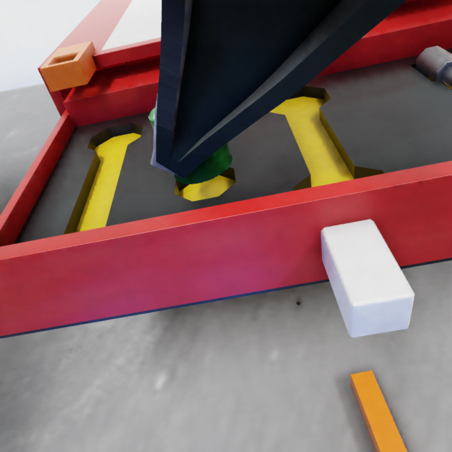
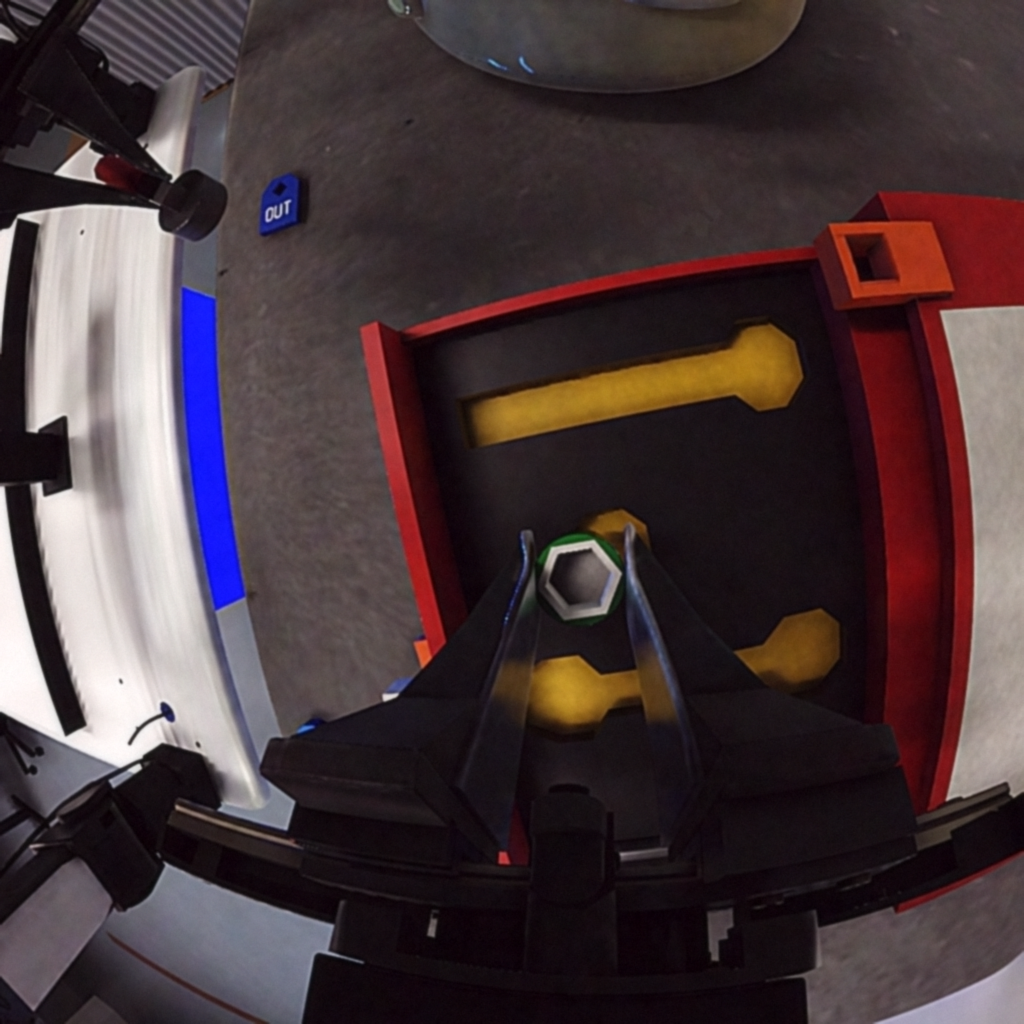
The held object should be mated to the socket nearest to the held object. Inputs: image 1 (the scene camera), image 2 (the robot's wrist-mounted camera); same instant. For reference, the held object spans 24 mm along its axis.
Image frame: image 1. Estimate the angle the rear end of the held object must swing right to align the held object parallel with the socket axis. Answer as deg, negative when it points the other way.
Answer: +5.6
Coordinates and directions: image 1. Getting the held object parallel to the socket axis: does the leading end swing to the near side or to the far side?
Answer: Far side
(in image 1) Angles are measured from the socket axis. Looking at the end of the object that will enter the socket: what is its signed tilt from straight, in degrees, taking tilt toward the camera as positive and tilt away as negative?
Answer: 3.5°
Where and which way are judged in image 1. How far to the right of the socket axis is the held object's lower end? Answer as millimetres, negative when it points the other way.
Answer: +0.8
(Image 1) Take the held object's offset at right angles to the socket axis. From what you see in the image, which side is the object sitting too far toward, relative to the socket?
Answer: The right
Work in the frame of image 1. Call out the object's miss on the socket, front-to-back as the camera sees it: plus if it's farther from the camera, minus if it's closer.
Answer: -8.4 mm
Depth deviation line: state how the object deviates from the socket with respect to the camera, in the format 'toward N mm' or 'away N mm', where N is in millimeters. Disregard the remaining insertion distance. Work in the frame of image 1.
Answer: toward 8.4 mm
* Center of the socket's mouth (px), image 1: (204, 181)
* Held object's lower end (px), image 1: (203, 167)
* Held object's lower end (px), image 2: (581, 568)
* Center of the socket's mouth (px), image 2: (609, 549)
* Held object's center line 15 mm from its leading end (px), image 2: (580, 575)
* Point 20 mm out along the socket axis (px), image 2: (609, 564)
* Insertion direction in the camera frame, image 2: [0.19, -0.12, 0.97]
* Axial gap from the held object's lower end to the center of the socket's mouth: 11.3 mm
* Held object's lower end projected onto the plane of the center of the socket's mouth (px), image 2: (583, 560)
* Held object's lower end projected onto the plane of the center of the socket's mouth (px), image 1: (209, 192)
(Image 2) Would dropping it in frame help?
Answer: No
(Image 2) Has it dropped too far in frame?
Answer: Yes
